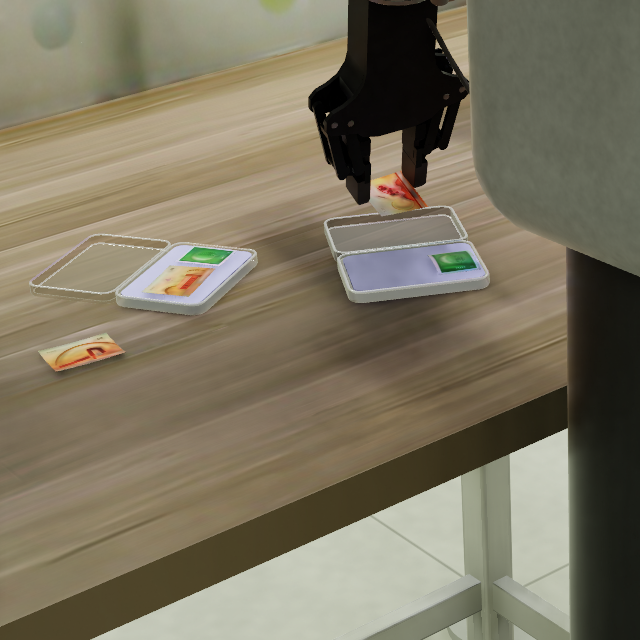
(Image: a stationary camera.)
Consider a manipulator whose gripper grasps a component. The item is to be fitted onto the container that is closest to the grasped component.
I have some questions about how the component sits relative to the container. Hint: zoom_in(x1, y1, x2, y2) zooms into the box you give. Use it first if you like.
zoom_in(180, 60, 510, 390)
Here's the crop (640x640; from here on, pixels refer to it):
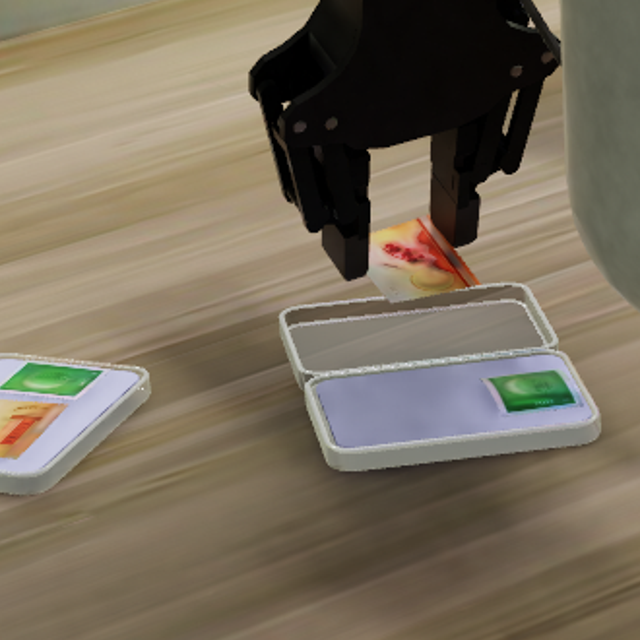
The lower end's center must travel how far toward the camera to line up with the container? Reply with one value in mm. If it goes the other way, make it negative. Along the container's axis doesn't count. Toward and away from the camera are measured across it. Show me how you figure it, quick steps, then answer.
Lower end at (410, 263), container at (432, 363)
Gap along the axis ≈ 28.3 mm
Pushed straight on, it lands at (415, 348)
Its miss has a component of 16.3 px away from the camera
Scale that way ≈ 1.26 px/mm
Offset = 16.3 / 1.26 = 12.9 mm
Answer: 12.9
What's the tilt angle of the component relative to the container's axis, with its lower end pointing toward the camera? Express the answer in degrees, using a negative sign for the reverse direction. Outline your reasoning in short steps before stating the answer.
If it were straight, the component would be seen about 69° from end-on
It's seen about 56° from end-on
Its upper end leans 69 - 56 = 13° toward the camera, so its lower end points away from the camera
Answer: -13
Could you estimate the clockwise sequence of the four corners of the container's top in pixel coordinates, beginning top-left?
(274, 308), (525, 280), (606, 424), (329, 457)
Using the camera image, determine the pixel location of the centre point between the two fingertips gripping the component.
(399, 248)
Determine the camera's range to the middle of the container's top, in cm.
101.4 cm
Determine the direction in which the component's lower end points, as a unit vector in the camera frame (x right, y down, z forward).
[0.05, 0.79, 0.62]
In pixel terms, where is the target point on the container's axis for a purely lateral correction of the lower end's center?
(428, 277)
